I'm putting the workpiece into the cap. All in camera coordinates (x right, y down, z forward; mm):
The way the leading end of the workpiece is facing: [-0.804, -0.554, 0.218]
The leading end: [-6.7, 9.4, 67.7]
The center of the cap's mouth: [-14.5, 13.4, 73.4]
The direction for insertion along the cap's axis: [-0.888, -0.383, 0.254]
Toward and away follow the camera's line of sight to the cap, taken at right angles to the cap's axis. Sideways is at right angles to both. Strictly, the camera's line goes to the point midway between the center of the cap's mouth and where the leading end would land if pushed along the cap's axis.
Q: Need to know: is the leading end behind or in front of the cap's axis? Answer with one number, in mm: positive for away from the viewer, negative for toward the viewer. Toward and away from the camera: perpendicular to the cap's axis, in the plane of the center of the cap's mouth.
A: -5
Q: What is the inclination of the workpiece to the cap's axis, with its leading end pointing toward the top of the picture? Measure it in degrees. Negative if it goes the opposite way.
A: 10
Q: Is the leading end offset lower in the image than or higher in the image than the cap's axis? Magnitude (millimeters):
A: Higher, 6 mm
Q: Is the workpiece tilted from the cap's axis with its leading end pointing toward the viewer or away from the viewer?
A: Toward
